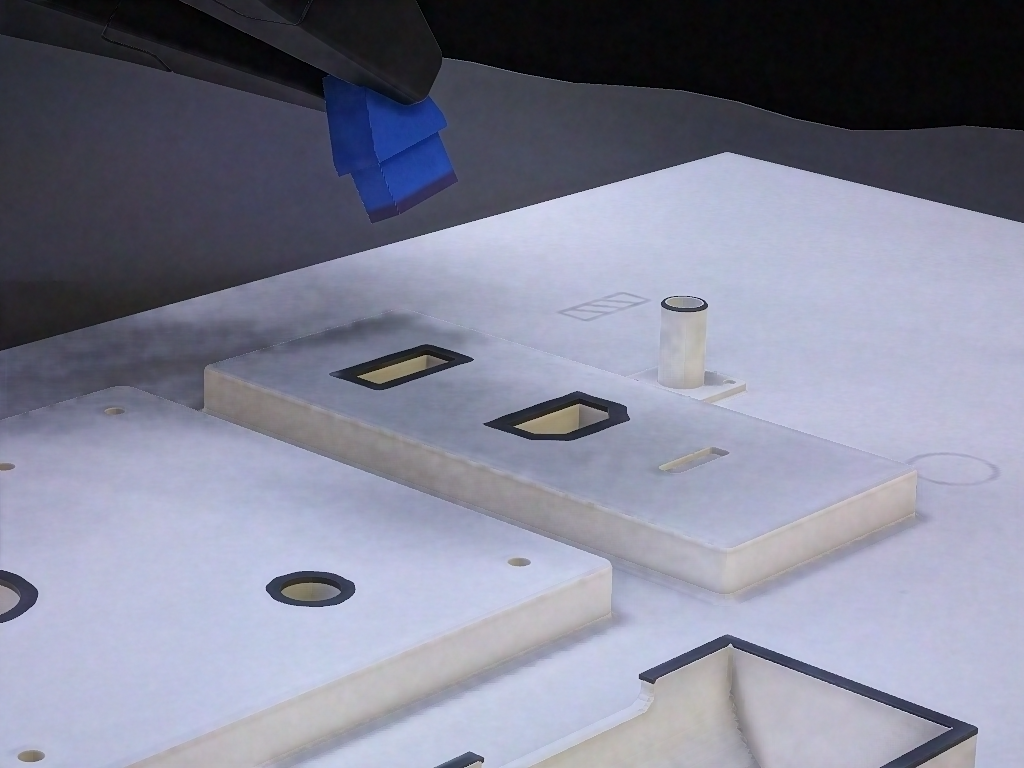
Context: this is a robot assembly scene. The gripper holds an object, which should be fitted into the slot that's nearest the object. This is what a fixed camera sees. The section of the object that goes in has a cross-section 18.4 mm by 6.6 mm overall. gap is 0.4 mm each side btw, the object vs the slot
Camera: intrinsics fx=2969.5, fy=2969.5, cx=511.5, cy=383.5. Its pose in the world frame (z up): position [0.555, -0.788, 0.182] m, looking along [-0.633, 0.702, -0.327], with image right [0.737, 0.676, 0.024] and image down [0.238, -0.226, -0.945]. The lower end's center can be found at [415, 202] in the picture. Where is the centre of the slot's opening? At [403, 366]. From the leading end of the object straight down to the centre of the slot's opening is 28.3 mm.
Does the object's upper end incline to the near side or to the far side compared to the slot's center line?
far side

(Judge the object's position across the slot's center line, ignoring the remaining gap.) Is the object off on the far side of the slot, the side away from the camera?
Yes

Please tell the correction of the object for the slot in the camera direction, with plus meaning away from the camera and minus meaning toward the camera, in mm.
-5 mm

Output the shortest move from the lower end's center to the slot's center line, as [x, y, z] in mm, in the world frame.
[2.0, -4.4, 0.0]

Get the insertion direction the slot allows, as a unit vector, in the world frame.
[0.00, 0.00, -1.00]

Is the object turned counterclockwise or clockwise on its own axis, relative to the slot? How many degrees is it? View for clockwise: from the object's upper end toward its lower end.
counterclockwise, 10°

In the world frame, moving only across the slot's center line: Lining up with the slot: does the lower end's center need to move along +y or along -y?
-y

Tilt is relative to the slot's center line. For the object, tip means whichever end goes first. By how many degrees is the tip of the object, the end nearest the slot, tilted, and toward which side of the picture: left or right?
23° to the right

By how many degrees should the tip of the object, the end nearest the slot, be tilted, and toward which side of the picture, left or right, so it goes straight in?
23° to the left

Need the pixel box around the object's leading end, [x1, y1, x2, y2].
[371, 181, 458, 223]

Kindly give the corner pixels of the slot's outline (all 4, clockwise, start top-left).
[348, 373], [426, 349], [457, 359], [379, 384]

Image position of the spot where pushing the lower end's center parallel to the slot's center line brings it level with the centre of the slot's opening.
[413, 358]

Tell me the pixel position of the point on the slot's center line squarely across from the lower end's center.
[405, 209]
